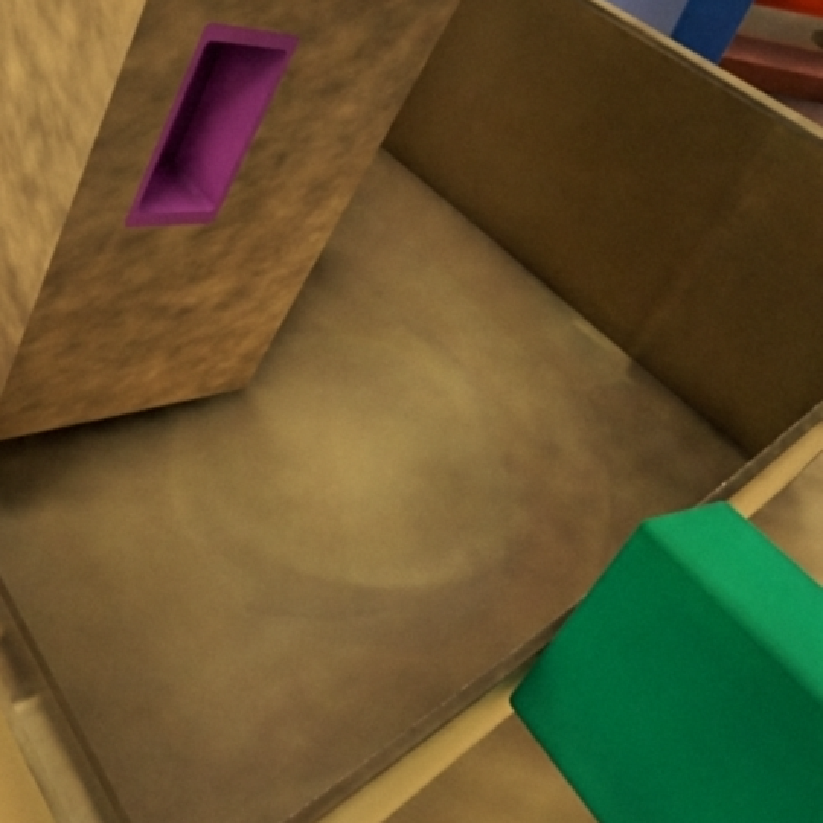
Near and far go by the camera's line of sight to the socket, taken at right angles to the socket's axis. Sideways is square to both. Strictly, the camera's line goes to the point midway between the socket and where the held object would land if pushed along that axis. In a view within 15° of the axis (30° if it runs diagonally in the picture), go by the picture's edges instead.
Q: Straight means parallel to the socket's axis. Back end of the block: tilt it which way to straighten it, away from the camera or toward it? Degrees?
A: Away from the camera, 11°

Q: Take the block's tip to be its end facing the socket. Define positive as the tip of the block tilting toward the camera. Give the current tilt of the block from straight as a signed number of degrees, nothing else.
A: -11

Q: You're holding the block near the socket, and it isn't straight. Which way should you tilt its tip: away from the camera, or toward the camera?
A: toward

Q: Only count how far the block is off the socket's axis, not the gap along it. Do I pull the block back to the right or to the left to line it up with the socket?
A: right

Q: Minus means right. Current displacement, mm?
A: 5 mm
